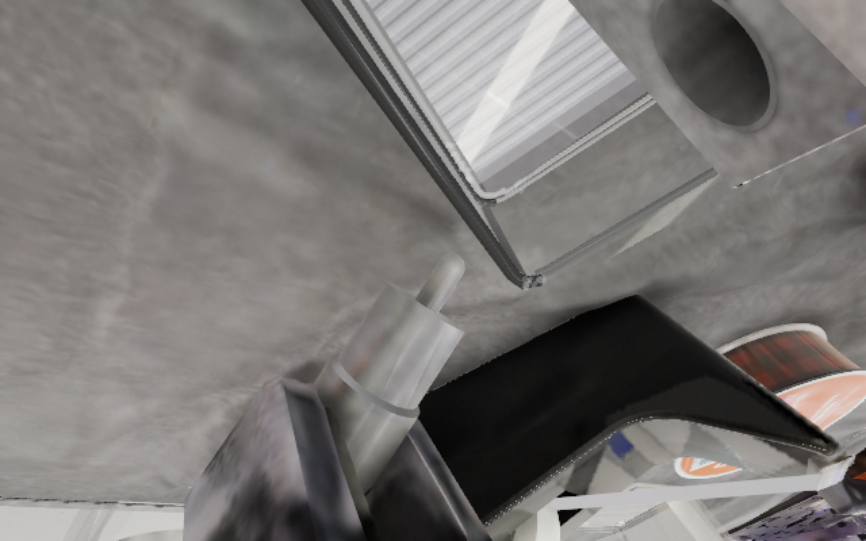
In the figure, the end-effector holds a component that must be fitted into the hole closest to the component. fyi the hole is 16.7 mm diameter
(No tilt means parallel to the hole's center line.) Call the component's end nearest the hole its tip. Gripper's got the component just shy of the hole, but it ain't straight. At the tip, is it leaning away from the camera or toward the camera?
Away

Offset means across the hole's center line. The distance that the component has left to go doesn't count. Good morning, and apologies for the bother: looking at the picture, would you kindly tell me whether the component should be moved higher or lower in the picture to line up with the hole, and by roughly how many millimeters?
Higher, by 1 mm

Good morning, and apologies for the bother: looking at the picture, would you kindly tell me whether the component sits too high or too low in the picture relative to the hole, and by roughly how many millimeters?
Too low, by 1 mm

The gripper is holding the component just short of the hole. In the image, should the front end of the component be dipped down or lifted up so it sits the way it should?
down

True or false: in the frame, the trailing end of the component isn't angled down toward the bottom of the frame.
False
